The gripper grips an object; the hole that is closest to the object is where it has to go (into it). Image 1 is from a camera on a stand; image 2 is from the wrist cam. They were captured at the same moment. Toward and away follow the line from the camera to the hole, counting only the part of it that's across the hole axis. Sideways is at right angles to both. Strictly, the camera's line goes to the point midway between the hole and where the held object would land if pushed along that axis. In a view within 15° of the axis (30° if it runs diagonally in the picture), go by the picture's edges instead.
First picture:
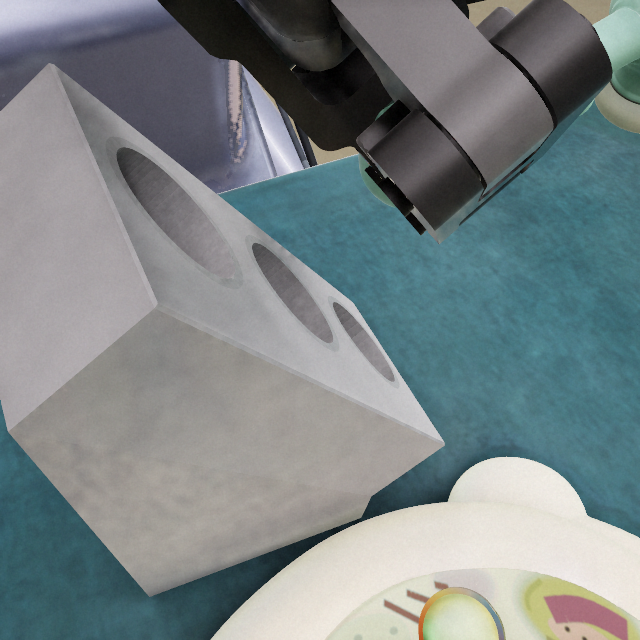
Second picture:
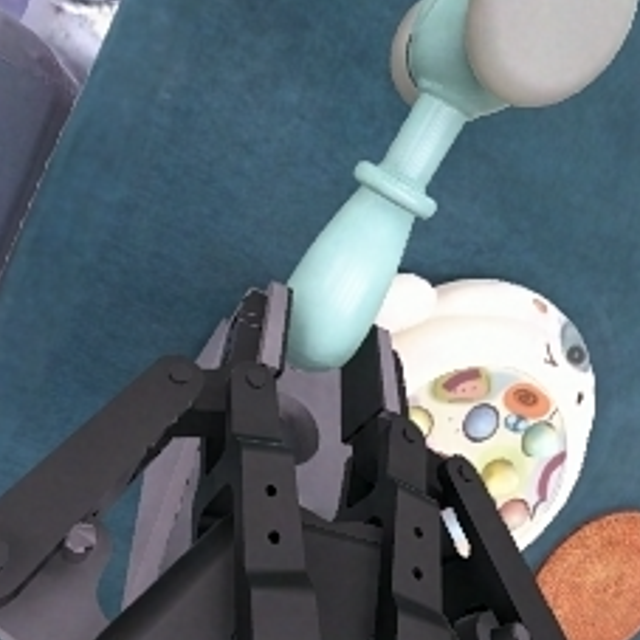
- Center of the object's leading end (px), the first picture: (365, 182)
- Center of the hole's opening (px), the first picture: (293, 292)
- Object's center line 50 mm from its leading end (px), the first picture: (514, 100)
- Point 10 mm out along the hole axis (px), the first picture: (321, 270)
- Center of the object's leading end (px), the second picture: (294, 365)
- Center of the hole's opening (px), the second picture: (282, 425)
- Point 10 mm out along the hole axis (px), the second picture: (294, 413)
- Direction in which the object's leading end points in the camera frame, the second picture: [-0.47, 0.81, 0.36]
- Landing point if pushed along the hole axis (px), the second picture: (253, 414)
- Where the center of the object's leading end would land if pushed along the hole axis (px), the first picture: (272, 258)
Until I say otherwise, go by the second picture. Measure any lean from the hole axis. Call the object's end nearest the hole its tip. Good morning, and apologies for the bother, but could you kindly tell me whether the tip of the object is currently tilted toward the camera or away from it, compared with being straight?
Toward
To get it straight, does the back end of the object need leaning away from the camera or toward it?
Toward the camera
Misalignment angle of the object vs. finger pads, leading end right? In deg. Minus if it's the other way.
-1.6
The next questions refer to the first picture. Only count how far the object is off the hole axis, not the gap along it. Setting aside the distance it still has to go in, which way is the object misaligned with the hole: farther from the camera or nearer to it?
Farther
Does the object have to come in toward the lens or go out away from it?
in
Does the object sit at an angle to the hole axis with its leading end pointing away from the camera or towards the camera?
Towards
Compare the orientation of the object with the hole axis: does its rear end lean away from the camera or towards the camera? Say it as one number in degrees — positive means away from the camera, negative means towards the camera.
17.3
